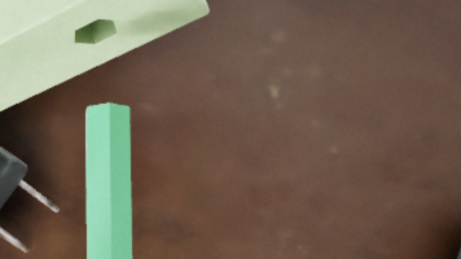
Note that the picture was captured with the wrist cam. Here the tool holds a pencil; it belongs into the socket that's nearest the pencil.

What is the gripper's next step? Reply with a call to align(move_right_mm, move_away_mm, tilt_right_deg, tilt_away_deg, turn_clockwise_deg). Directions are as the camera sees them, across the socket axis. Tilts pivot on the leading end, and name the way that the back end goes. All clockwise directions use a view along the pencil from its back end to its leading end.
align(1.9, 0.1, 15, -2, 0)
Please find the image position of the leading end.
(107, 109)
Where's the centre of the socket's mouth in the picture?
(96, 31)
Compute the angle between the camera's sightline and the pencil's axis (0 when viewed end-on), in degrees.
74
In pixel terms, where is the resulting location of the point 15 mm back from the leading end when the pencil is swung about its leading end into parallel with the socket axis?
(132, 195)
